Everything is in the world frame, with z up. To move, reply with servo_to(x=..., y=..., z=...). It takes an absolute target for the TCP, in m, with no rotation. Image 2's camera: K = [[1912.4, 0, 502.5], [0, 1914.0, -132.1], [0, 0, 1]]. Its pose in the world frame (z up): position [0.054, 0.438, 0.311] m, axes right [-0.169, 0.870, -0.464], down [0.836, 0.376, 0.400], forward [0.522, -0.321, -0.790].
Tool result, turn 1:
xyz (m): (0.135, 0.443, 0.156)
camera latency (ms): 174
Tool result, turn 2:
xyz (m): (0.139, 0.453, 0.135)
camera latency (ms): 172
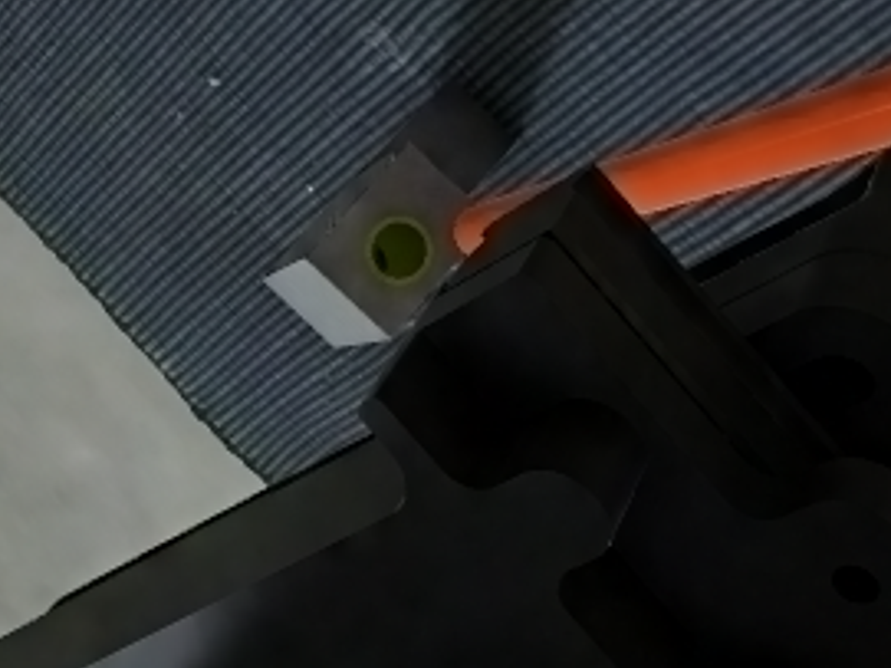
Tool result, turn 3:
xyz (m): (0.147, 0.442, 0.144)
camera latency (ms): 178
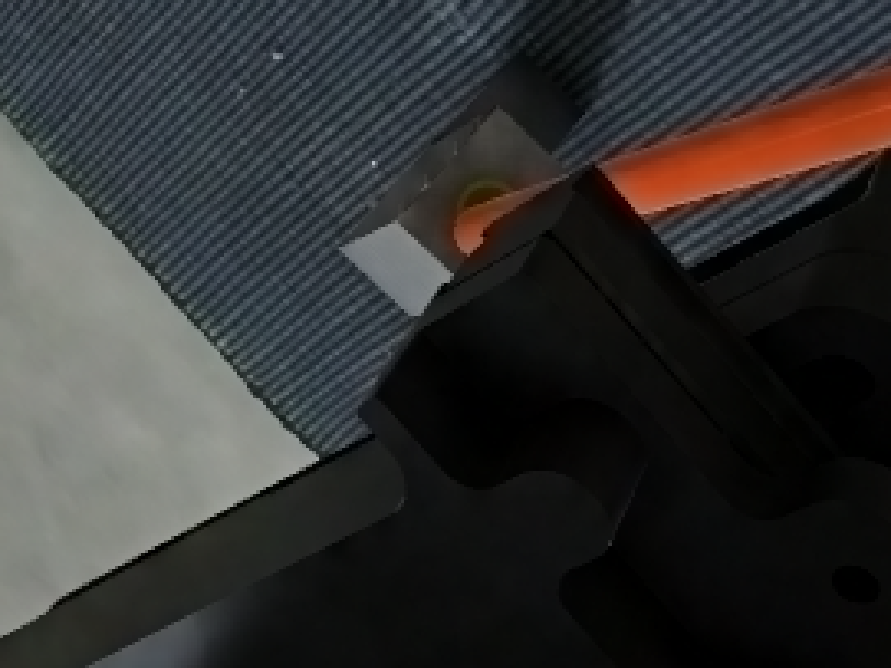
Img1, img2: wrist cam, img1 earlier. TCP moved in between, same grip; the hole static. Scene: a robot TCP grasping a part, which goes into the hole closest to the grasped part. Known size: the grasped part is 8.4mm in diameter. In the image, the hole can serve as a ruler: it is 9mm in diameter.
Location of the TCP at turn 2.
(0.139, 0.453, 0.135)
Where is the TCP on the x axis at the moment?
0.147 m
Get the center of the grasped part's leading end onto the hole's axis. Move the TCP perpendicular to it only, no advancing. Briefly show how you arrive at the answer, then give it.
Now at (0.147, 0.442, 0.144)
Move by (-0.002, 0.001, -0.004)
x: 0.147 - 0.002 = 0.145
y: 0.442 + 0.001 = 0.443
z: 0.144 - 0.004 = 0.140
Answer: servo_to(x=0.145, y=0.443, z=0.140)
